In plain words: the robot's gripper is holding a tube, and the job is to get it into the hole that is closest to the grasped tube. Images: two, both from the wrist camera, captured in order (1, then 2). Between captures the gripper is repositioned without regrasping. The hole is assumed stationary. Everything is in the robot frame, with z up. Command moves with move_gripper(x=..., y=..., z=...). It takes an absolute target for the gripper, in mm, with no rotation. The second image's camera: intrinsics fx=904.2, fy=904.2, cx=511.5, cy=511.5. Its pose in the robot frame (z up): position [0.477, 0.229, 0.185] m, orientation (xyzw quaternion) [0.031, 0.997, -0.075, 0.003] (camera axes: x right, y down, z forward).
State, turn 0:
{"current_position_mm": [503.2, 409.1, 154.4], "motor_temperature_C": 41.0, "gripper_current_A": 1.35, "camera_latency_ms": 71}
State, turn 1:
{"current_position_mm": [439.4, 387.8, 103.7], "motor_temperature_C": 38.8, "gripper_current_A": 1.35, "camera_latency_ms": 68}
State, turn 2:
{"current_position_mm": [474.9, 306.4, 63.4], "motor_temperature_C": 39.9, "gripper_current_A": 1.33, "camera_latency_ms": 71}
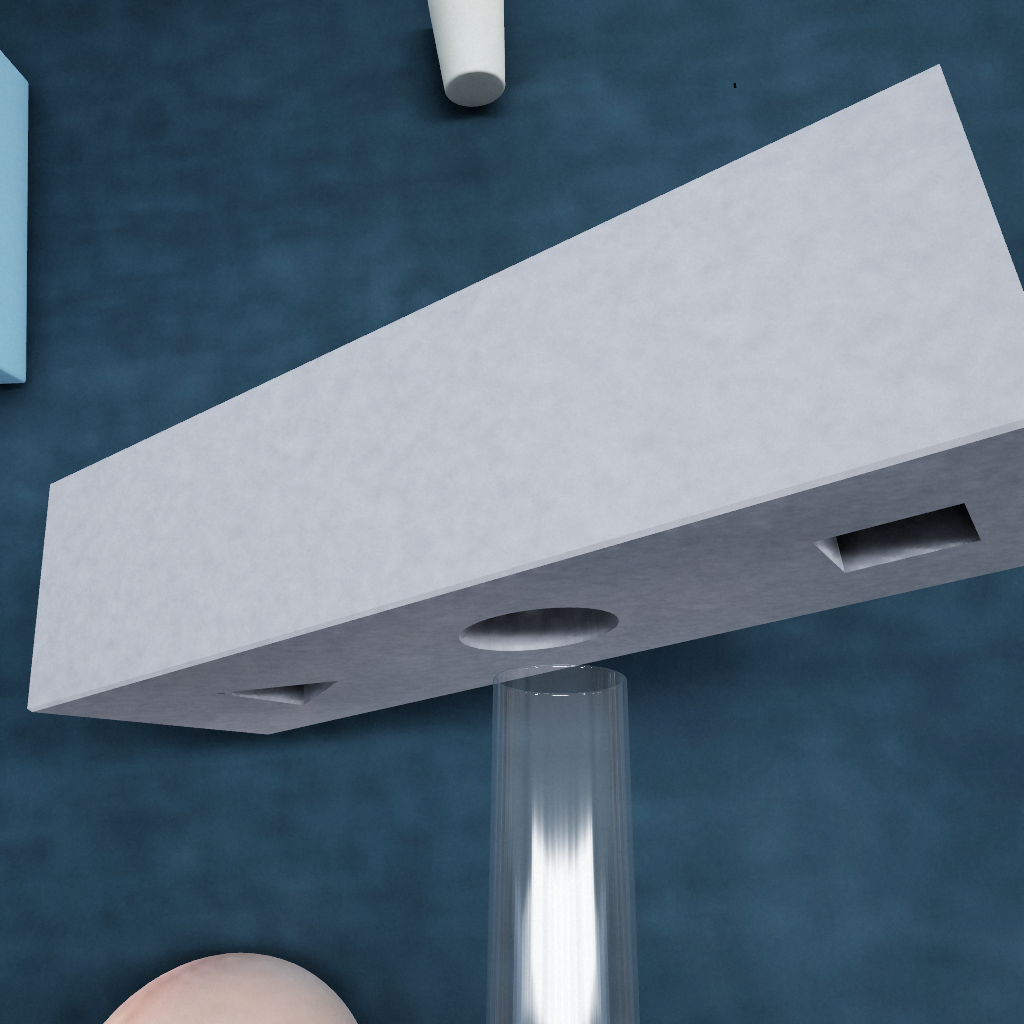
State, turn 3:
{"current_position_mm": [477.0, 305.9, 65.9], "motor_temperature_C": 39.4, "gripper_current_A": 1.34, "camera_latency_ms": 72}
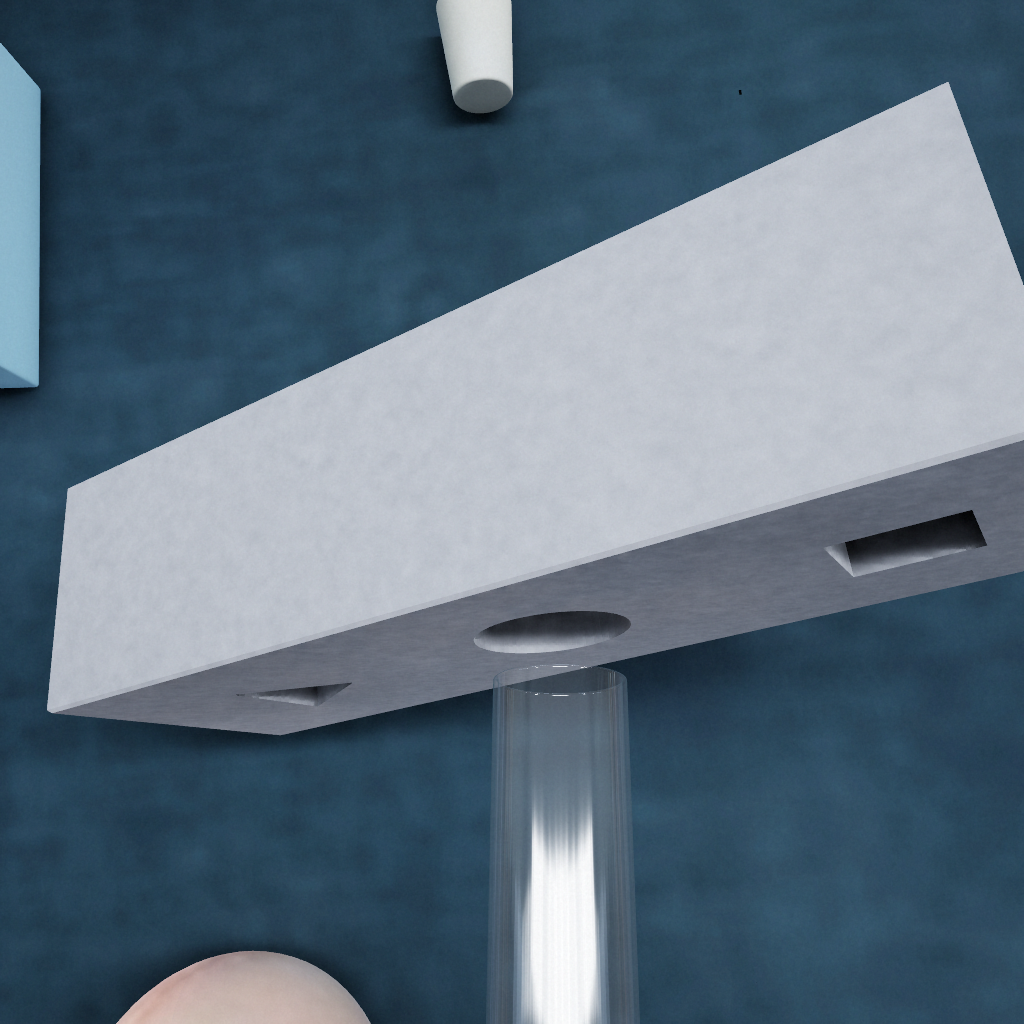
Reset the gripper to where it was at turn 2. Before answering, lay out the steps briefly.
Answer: Now at [477.0, 305.9, 65.9]
Move by [-2.1, 0.5, -2.5]
x: 477.0 - 2.1 = 474.9
y: 305.9 + 0.5 = 306.4
z: 65.9 - 2.5 = 63.4
=> move_gripper(x=474.9, y=306.4, z=63.4)
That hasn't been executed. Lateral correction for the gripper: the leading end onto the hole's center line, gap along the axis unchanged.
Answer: move_gripper(x=477.3, y=305.8, z=66.3)
